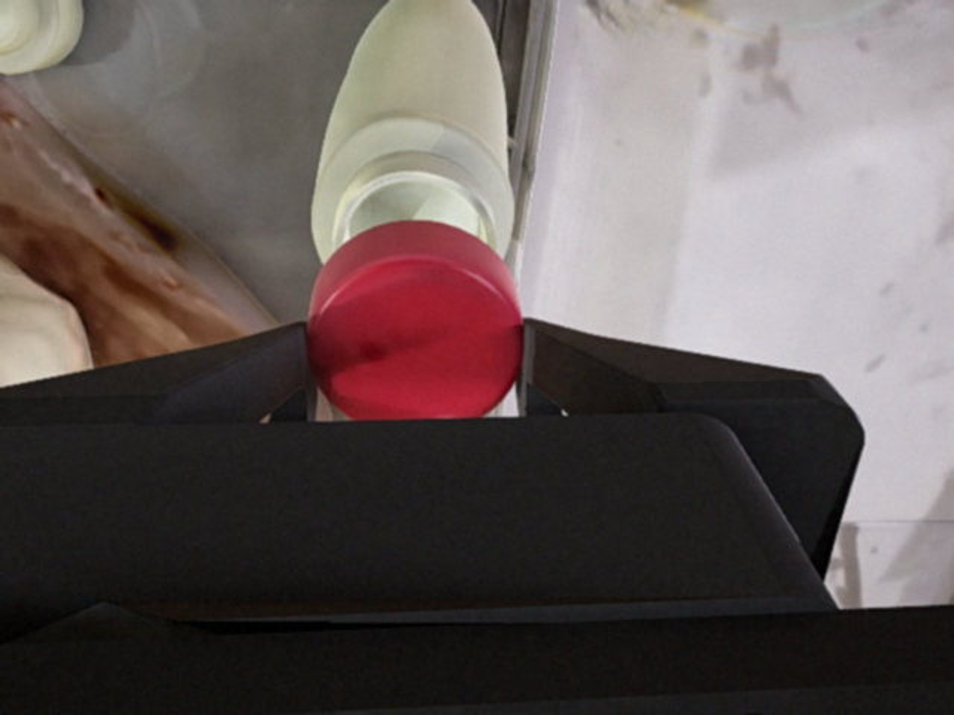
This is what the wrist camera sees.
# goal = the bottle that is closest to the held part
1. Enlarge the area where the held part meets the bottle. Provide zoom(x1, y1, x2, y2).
zoom(210, 80, 590, 460)
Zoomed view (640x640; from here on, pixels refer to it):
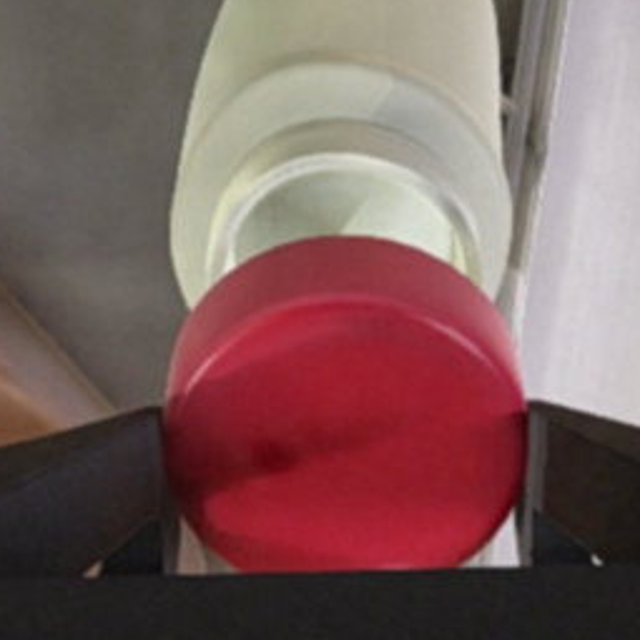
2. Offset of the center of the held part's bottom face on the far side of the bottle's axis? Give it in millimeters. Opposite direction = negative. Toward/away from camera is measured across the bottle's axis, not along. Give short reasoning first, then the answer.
Leading end at (347, 393), bottle at (345, 290)
Gap along the axis ≈ 16.3 mm
Pushed straight on, it lands at (344, 341)
Its miss has a component of 51.2 px to the far side
Scale that way ≈ 7.92 px/mm
Offset = 51.2 / 7.92 = 6.5 mm
Answer: 6.5
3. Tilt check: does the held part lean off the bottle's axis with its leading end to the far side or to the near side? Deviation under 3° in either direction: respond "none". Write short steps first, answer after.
Leading end at (347, 393)
10 mm back along its center line: (347, 444)
If it were straight, that would be at (348, 431)
The difference has a component of 13.6 px to the far side
At about 8.79 px/mm, that's 13.6 / 8.79 = 1.5 mm
Its rear end leans asin(1.5 / 10) = 9° that way, so its leading end points to the near side
Answer: Near side
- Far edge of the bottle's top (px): (350, 418)
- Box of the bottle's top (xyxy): [205, 152, 482, 417]
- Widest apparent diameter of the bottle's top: 279 px
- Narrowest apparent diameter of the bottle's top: 263 px
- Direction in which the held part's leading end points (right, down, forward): [-0.07, -0.57, 0.82]
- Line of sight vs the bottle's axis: 18°
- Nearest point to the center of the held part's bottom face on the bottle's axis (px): (347, 338)
